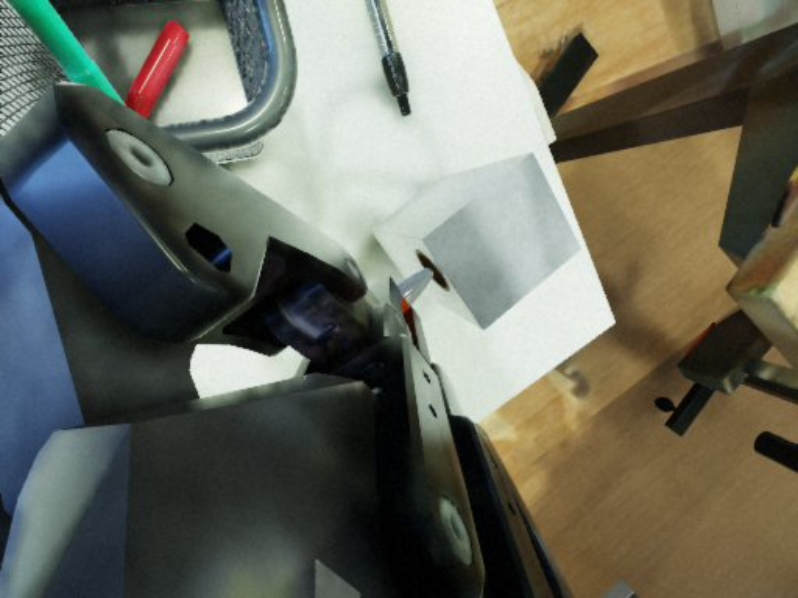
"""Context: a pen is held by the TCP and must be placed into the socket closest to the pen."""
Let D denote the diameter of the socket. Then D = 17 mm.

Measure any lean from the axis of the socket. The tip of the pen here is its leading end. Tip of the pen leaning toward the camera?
No
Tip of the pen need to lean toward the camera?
Yes
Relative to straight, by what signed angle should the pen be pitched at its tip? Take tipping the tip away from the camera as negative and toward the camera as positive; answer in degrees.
+9°
